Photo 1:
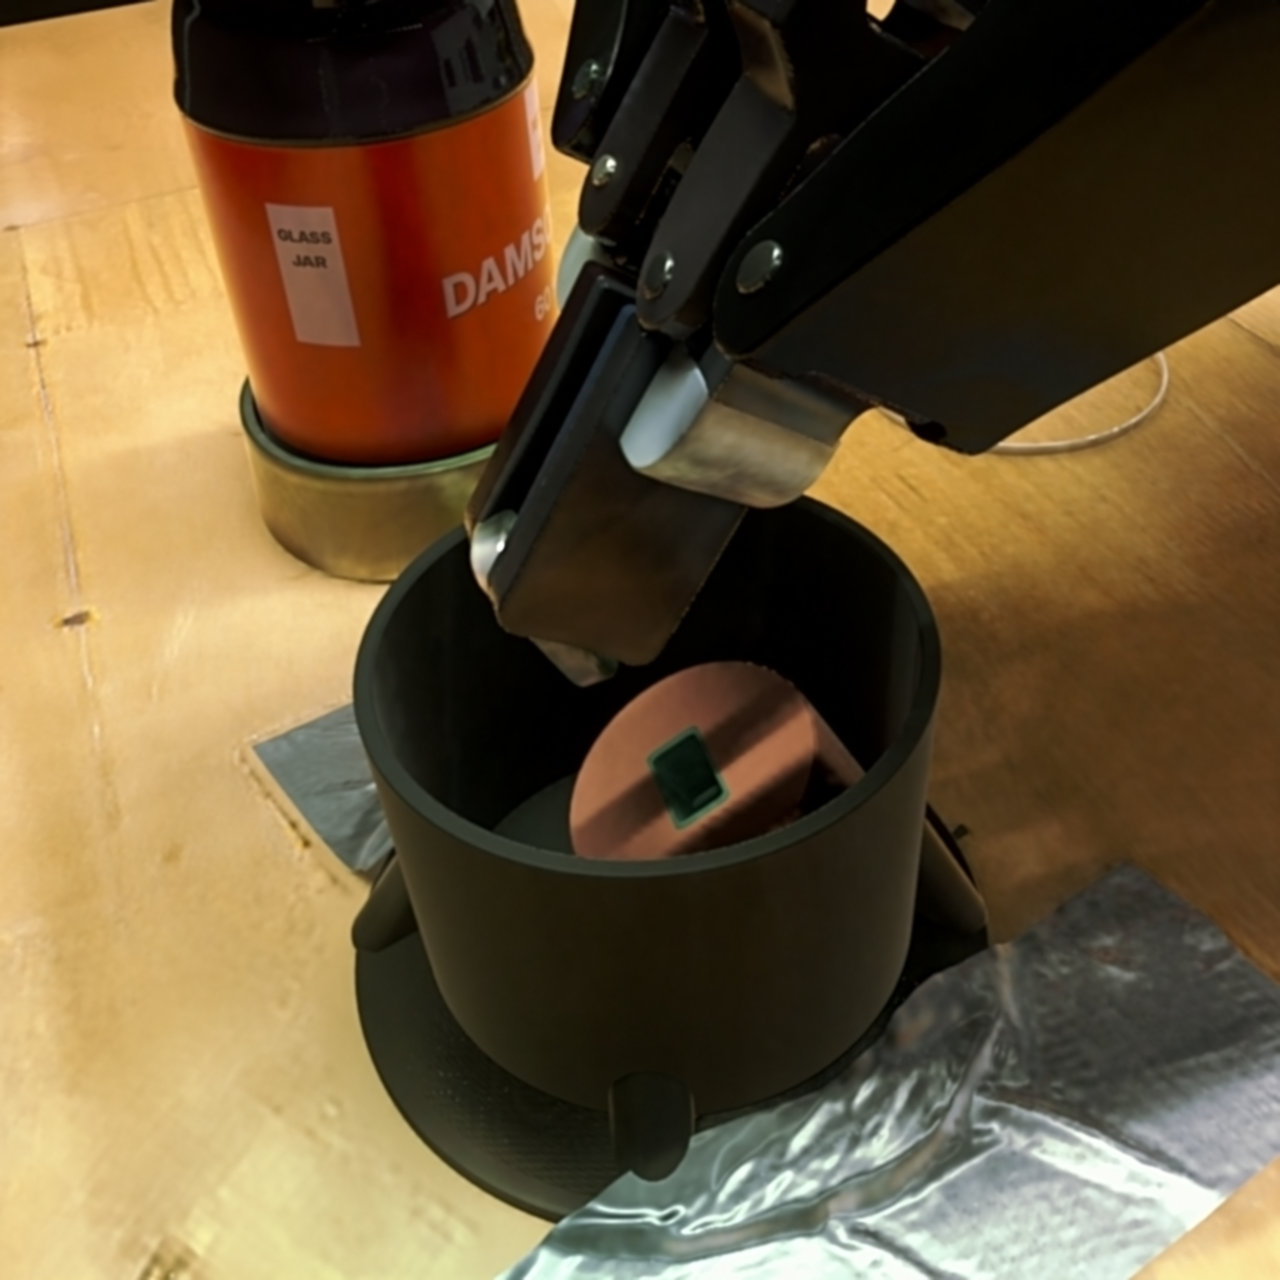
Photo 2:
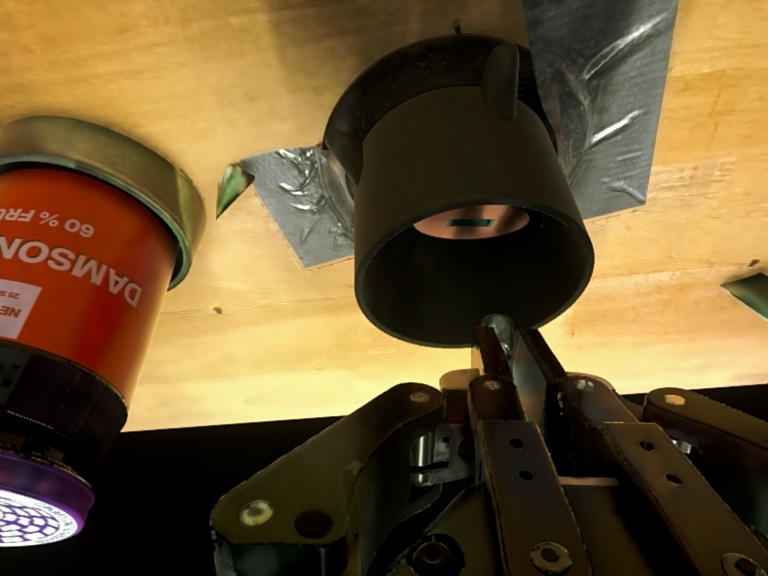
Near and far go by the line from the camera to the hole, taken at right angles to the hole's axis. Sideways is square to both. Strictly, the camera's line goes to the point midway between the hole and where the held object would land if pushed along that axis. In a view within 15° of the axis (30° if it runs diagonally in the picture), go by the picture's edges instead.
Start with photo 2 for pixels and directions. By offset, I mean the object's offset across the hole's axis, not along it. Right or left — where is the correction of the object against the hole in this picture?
Left
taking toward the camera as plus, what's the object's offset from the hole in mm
+3.2 mm
